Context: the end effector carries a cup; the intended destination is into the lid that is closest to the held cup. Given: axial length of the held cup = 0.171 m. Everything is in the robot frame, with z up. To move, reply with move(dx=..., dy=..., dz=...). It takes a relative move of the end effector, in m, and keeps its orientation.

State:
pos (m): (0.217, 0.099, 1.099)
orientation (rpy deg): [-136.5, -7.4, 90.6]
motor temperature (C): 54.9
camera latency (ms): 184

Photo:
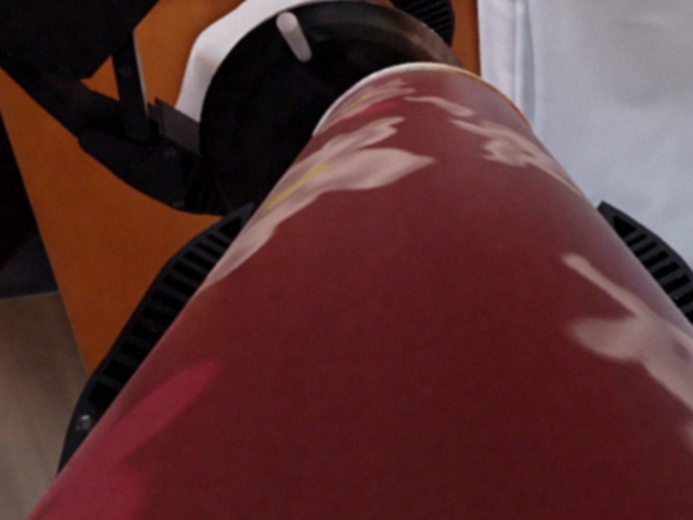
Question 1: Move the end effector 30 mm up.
move(dx=0.000, dy=0.000, dz=0.030)
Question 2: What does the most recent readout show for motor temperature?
54.9 C
